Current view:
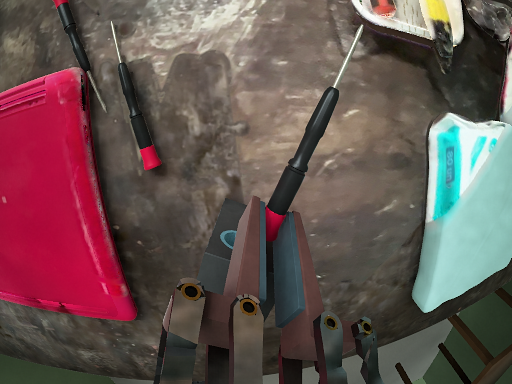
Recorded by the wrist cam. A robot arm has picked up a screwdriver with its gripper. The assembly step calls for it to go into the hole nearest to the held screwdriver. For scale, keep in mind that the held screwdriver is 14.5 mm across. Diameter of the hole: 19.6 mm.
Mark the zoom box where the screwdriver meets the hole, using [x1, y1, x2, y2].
[150, 120, 330, 300]
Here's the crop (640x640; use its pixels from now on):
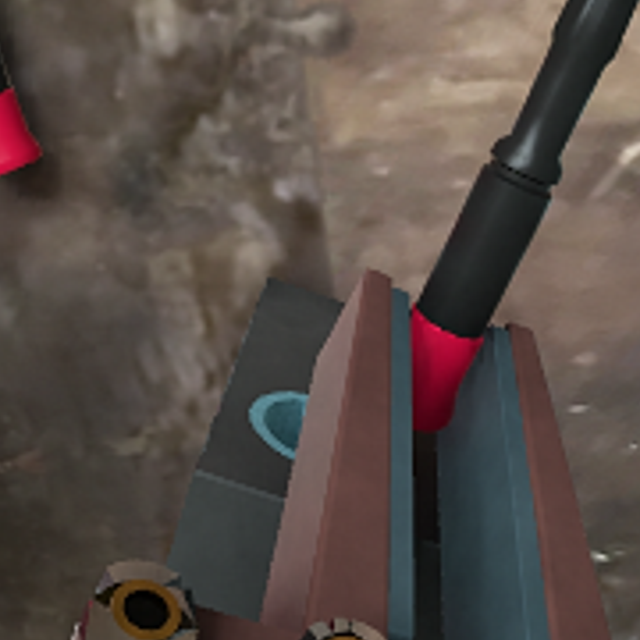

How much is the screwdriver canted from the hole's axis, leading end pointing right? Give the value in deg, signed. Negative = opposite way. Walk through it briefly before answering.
Leading end at [405, 406]
50 mm back along its center line: [551, 110]
If it were straight, that would be at [528, 99]
The difference has a component of 25.4 px right
At about 7.15 px/mm, that's 25.4 / 7.15 = 3.6 mm
Its tail end leans asin(3.6 / 50) = 4° that way, so its leading end points left
=> -4

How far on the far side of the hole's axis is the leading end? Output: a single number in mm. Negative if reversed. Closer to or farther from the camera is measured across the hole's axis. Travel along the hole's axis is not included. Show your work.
Leading end at [405, 406], hole at [321, 431]
Gap along the axis ≈ 11.3 mm
Pushed straight in, it lands at [381, 465]
Its miss has a component of 9.9 px closer to the camera
Scale that way ≈ 2.92 px/mm
Offset = 9.9 / 2.92 = 3.4 mm
=> -3.4

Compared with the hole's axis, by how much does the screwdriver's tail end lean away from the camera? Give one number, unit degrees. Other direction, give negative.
-1
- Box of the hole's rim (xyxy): [263, 399, 378, 466]
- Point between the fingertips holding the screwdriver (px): [423, 360]
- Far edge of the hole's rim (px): [333, 407]
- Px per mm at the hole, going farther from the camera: 2.9
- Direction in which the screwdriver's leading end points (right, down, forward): [-0.40, 0.87, 0.30]
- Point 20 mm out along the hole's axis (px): [361, 324]
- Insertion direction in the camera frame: [-0.33, 0.90, 0.28]
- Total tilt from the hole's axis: 4°
